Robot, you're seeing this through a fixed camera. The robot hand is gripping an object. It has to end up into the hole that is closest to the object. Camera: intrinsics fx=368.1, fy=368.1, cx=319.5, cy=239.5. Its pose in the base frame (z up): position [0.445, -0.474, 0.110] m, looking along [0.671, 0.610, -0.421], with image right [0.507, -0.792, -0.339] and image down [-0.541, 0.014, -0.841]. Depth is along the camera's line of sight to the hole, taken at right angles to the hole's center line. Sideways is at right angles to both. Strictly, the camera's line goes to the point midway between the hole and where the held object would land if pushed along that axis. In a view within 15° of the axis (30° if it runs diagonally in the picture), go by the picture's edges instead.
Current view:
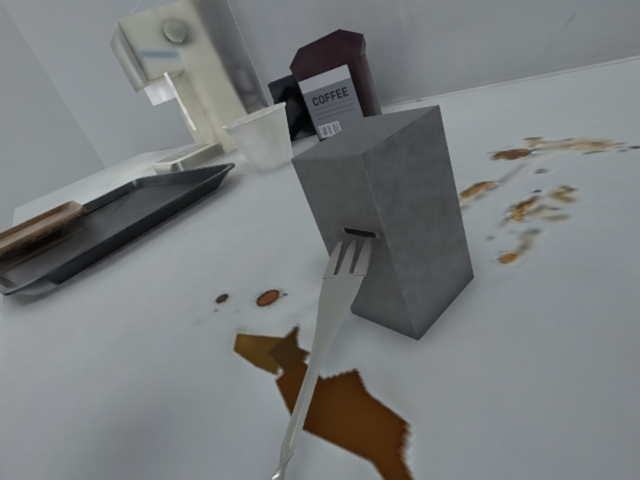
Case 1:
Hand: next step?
Swing the object's rear end 24 deg toward the top of the picture and 15 deg away from the viewer, pivoting on its leading end. Shift the object 1 mm toward the top of the picture and 1 mm away from the viewer. Then push it straight in.

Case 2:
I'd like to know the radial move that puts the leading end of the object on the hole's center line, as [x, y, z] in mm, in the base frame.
[0.5, 1.9, 0.3]

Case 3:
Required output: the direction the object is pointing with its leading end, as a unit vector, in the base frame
[0.96, 0.16, 0.21]

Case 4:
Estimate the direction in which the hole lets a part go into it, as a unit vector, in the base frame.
[0.96, -0.27, 0.00]

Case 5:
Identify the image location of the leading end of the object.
(354, 241)

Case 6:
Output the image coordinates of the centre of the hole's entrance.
(359, 233)

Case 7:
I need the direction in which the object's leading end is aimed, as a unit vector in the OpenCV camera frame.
[0.29, -0.70, 0.65]

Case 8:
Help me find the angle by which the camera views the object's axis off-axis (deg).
48

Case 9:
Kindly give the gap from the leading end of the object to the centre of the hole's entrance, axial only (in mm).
5

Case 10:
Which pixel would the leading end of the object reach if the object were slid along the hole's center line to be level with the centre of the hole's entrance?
(363, 234)

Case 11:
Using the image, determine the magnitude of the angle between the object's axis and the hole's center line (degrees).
28
